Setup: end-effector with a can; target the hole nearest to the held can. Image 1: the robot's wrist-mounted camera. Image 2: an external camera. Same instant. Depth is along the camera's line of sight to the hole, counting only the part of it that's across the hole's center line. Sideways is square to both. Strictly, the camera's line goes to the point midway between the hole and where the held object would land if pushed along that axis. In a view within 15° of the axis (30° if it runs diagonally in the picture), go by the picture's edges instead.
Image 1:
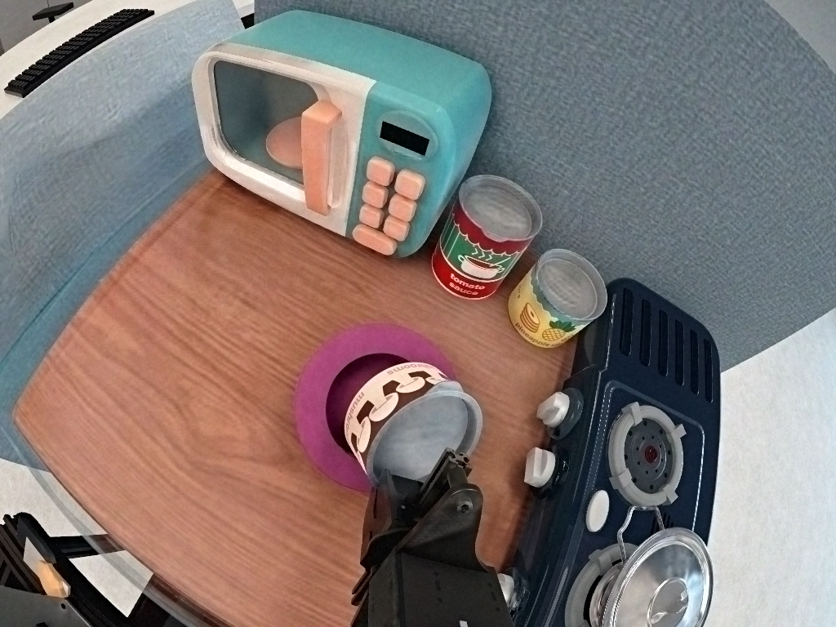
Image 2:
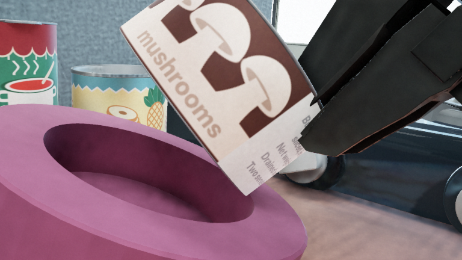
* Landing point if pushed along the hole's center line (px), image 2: (164, 164)
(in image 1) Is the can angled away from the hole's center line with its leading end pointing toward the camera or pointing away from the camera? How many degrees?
23.1° toward
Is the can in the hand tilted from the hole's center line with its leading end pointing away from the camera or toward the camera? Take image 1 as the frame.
Toward
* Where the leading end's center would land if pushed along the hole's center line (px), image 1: (390, 411)
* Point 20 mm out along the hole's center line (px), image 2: (178, 108)
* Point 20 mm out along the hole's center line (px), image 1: (391, 412)
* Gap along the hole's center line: 18.1 mm
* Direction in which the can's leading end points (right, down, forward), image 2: [-0.79, 0.61, -0.03]
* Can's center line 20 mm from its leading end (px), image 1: (417, 434)
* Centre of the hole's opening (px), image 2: (155, 166)
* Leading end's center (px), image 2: (183, 114)
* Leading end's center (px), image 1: (399, 413)
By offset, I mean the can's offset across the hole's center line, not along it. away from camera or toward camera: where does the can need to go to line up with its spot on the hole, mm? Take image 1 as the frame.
toward camera, 5.1 mm
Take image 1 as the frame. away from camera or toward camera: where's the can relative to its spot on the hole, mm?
away from camera, 5.1 mm
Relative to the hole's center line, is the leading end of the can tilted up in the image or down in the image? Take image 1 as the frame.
Up
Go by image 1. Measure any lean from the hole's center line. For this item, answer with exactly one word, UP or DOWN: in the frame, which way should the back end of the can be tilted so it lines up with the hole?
UP
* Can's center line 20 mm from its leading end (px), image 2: (232, 77)
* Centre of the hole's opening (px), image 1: (382, 409)
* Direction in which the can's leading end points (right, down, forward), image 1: [-0.50, -0.34, 0.80]
